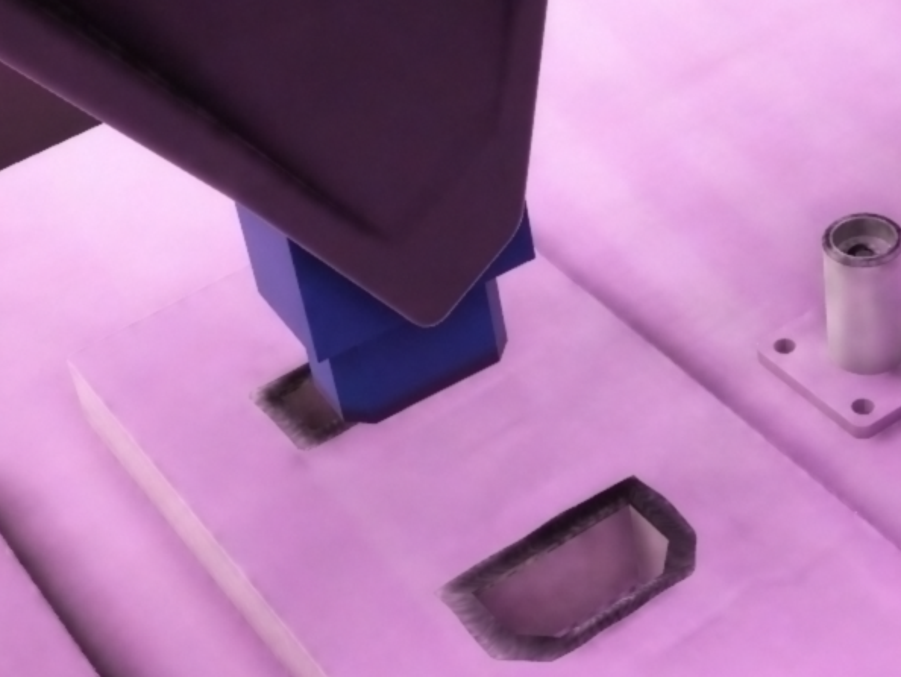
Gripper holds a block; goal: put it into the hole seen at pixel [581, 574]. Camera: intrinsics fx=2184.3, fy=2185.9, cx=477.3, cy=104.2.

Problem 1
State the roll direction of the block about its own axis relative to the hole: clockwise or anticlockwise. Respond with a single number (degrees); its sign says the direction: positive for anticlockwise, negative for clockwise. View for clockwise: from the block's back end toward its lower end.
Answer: -4
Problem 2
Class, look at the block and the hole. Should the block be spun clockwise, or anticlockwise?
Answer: anticlockwise
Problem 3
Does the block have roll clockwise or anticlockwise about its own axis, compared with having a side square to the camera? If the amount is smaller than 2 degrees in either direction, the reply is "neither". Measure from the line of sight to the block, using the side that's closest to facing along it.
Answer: Anticlockwise
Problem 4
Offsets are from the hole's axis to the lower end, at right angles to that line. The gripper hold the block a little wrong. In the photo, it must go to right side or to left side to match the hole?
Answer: Right side
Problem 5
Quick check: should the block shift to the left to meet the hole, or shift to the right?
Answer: It should shift to the right.
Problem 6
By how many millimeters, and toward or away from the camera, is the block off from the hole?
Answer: 5.4 mm away from the camera.
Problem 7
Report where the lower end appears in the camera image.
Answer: (416, 368)
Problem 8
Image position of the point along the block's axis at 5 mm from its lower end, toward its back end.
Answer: (407, 325)
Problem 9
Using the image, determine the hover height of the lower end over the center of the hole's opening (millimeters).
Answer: 23.4 mm
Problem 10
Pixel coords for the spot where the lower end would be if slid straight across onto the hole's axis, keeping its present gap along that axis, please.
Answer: (552, 387)
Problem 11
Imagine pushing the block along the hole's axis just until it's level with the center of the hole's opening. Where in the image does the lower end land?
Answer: (453, 553)
